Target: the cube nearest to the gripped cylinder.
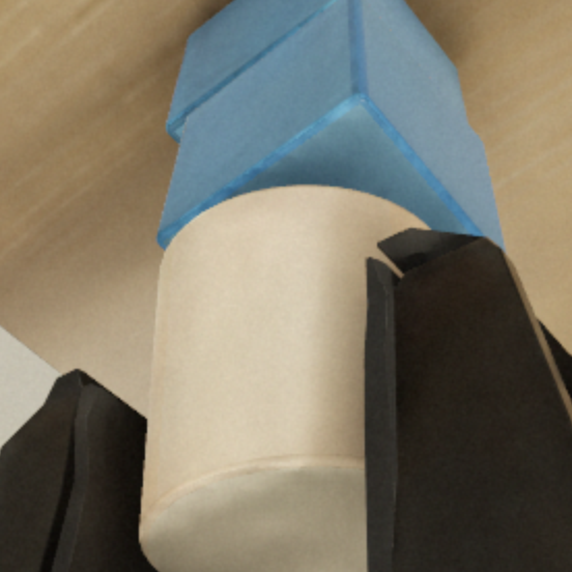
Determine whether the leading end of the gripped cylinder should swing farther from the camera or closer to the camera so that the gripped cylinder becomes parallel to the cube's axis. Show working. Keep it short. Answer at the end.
If it were straight, the gripped cylinder would be seen about 37° from end-on
It's seen about 51° from end-on
Its rear end leans 51 - 37 = 14° farther from the camera, so its leading end points closer to the camera
Answer: farther
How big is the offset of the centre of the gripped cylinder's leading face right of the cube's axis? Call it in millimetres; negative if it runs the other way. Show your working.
Leading end at [305, 281], cube at [334, 257]
Gap along the axis ≈ 7.7 mm
Pushed straight on, it lands at [307, 238]
Its miss has a component of 27.6 px left
Scale that way ≈ 9.26 px/mm
Offset = 27.6 / 9.26 = 3.0 mm
Answer: -3.0
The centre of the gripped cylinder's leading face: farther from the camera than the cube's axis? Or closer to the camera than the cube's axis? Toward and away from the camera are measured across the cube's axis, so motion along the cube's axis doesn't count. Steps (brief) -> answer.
Leading end at [305, 281], cube at [334, 257]
Gap along the axis ≈ 7.7 mm
Pushed straight on, it lands at [307, 238]
Its miss has a component of 18.2 px closer to the camera
Scale that way ≈ 7.57 px/mm
Offset = 18.2 / 7.57 = 2.4 mm
Answer: closer
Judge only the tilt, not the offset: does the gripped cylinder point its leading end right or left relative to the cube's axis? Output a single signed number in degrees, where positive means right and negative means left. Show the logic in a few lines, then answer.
Leading end at [305, 281]
20 mm back along its center line: [308, 454]
If it were straight, that would be at [299, 420]
The difference has a component of 10.4 px right
At about 11.3 px/mm, that's 10.4 / 11.3 = 0.9 mm
Its rear end leans asin(0.9 / 20) = 3° that way, so its leading end points left
Answer: -3
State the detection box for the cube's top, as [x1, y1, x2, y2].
[147, 90, 517, 393]
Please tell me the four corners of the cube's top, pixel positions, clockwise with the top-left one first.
[147, 240], [362, 90], [517, 274], [311, 393]
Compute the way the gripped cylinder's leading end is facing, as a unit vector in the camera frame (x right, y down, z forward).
[-0.03, -0.78, 0.63]
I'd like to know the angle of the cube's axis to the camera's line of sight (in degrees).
36
